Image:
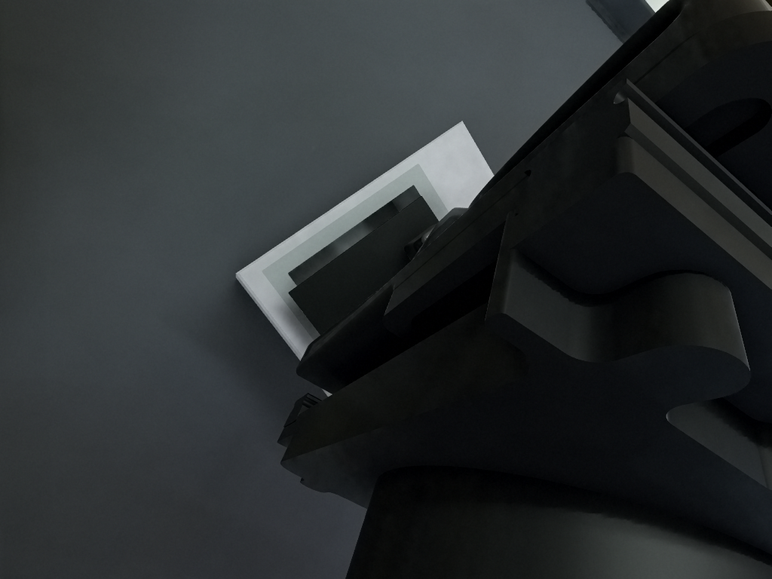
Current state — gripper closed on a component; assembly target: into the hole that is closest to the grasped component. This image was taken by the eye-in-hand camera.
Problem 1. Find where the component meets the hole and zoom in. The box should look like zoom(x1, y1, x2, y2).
zoom(150, 80, 550, 480)
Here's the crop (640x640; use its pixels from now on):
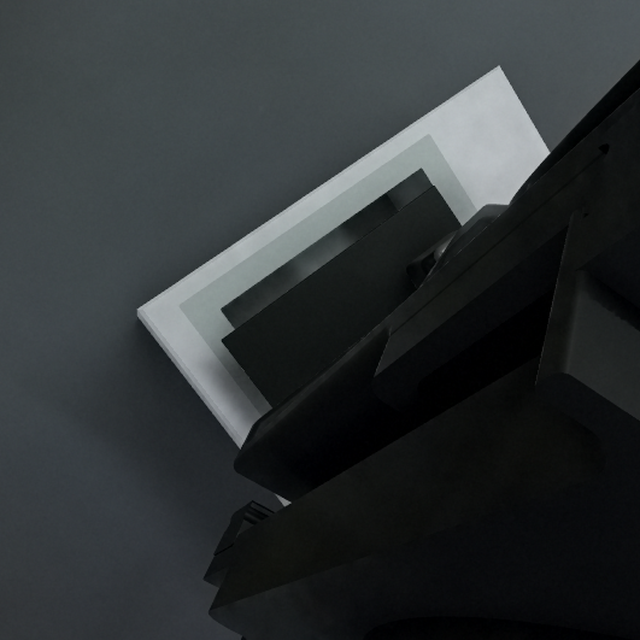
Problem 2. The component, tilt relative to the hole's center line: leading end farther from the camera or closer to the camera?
Farther
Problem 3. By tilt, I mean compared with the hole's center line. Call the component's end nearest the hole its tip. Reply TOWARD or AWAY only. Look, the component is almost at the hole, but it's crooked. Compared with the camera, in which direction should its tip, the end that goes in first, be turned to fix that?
TOWARD
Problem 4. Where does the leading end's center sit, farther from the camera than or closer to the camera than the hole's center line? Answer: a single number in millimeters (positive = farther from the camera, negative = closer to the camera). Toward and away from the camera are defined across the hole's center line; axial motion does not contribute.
-3.0
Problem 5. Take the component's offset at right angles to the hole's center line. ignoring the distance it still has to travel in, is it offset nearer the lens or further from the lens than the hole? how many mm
nearer the lens, 3.0 mm
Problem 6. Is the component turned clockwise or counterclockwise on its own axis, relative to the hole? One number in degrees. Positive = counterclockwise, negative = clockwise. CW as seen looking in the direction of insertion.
0
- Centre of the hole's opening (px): (386, 323)
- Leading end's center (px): (396, 350)
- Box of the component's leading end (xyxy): [220, 186, 549, 521]
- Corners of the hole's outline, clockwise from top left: (219, 309), (421, 167), (527, 335), (350, 485)
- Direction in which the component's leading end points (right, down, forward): [-0.27, 0.01, 0.96]
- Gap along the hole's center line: 14.9 mm
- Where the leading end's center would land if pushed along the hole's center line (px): (377, 349)
